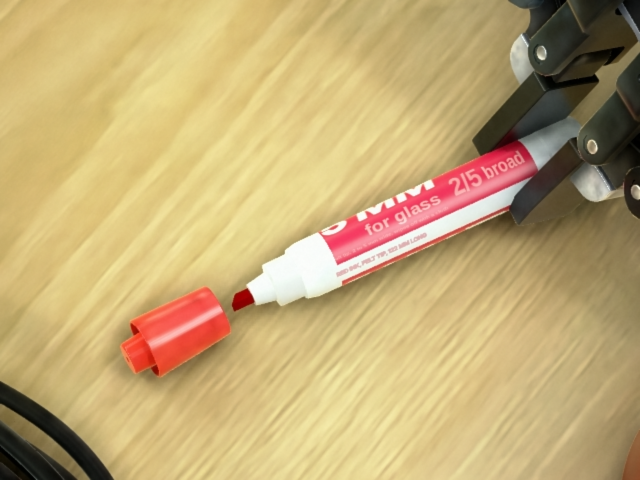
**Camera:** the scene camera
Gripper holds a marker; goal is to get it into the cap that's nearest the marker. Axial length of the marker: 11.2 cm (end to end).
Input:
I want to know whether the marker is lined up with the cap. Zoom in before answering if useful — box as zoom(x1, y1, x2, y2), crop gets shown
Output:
zoom(170, 220, 350, 400)
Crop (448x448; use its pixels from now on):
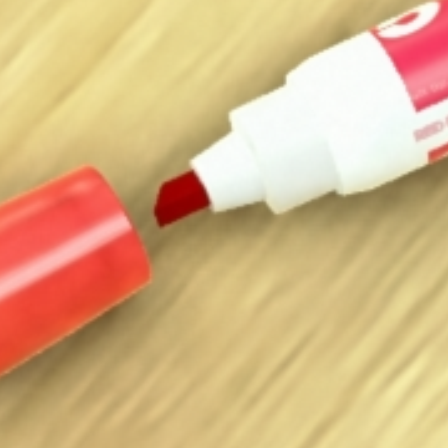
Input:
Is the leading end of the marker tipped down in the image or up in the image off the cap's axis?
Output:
up
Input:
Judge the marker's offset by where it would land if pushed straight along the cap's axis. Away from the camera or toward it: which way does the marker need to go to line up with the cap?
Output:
away
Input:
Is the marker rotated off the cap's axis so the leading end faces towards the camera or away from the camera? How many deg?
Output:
3° away
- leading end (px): (152, 214)
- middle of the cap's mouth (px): (119, 223)
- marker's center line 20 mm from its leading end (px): (312, 141)
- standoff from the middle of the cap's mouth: 3.4 mm
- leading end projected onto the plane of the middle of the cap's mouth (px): (126, 228)
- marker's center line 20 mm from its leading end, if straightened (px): (305, 130)
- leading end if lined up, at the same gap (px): (145, 209)
